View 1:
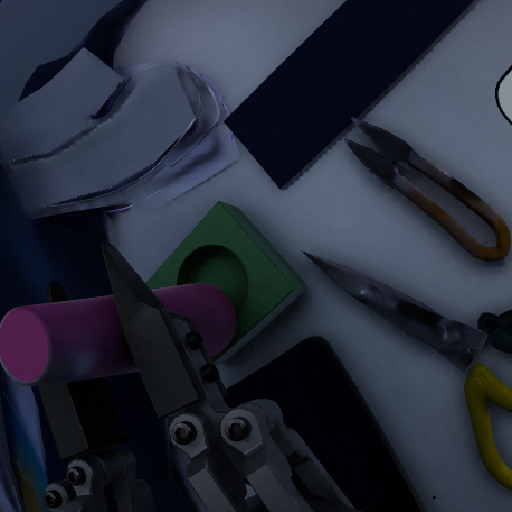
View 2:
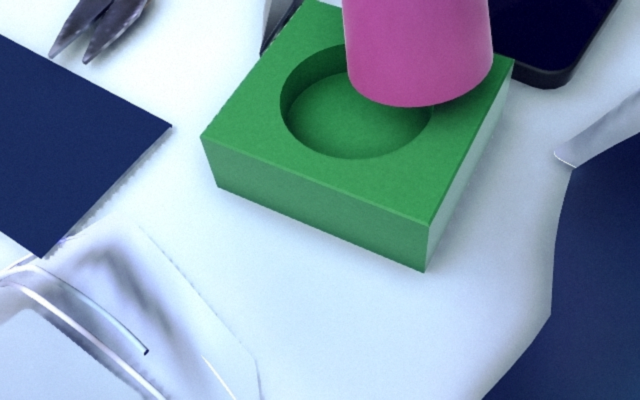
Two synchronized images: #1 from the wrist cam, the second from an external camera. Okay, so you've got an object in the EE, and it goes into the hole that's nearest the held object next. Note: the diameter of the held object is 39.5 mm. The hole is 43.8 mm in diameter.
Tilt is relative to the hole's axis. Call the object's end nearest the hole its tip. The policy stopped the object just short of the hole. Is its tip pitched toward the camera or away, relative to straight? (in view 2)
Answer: Its tip is pitched toward the camera.
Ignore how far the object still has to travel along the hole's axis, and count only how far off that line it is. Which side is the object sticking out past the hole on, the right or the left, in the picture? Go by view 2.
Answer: right
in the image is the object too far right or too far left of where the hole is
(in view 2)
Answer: too far right
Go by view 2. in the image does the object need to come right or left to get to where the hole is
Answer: left
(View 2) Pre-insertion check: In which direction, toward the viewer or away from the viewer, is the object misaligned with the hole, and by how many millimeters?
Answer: Away from the viewer, 5.5 mm
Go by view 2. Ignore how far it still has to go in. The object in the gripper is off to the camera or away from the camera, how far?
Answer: Away from the camera, 5.5 mm.
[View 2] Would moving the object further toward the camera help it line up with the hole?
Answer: Yes
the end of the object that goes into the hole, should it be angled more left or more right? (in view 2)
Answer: left
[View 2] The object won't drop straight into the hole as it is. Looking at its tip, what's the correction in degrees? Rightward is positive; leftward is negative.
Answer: -7°
